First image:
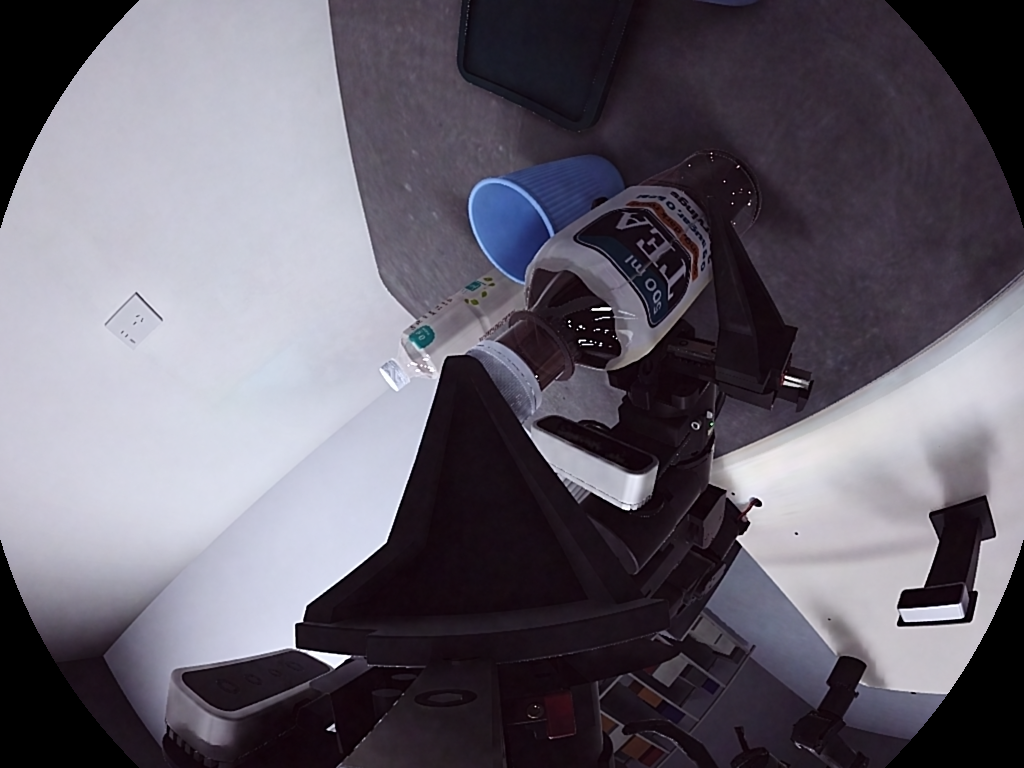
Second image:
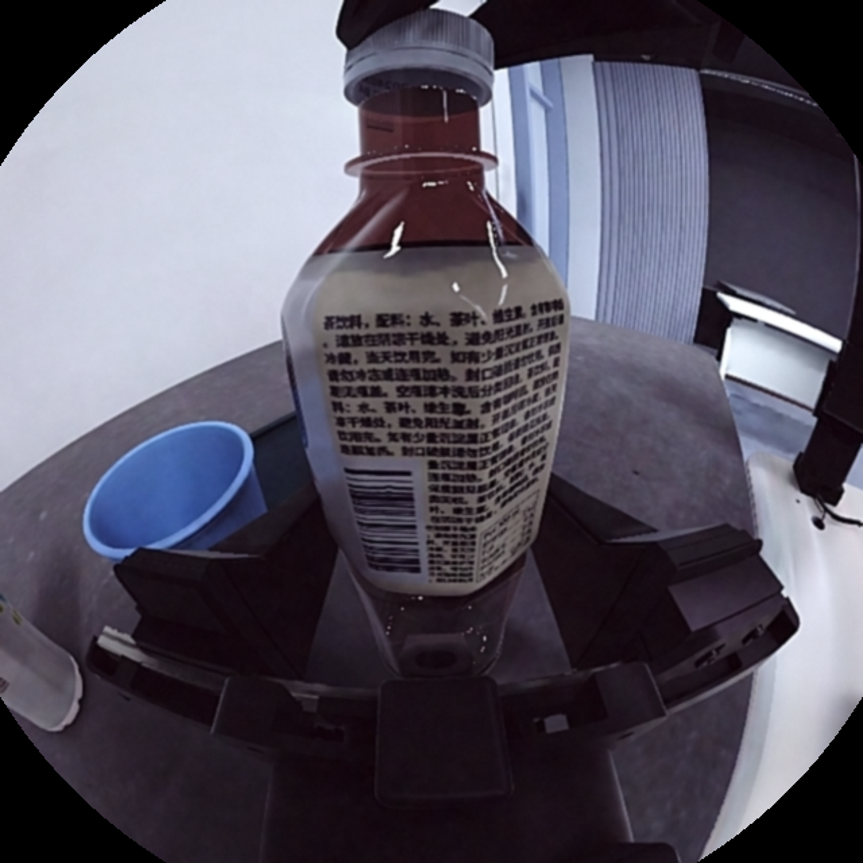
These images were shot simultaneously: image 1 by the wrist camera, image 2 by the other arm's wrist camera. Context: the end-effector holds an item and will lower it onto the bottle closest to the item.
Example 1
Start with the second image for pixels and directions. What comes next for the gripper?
Swing the item's rear end 4 degrees to the left, pivoting on its leading end. Then slide it straight on.
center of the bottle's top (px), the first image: (513, 370)
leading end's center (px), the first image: (508, 375)
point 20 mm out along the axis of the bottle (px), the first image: (471, 407)
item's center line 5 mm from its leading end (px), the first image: (498, 384)
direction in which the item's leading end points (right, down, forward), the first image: [0.66, -0.62, 0.43]
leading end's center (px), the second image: (417, 95)
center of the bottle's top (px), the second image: (418, 106)
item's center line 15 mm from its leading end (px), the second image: (420, 41)
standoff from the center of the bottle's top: 3 mm
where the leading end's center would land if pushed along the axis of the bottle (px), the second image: (418, 106)
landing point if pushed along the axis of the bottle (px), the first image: (513, 370)

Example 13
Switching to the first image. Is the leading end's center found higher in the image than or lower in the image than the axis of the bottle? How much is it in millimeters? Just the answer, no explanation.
0 mm

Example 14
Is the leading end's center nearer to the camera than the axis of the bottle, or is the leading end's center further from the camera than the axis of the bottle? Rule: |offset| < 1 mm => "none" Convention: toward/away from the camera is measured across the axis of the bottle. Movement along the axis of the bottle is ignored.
none

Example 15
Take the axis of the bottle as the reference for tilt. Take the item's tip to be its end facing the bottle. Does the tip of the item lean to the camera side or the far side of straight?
It leans to the far side, by 4°.

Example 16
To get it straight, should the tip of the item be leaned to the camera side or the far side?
Lean it 4° to the camera side.
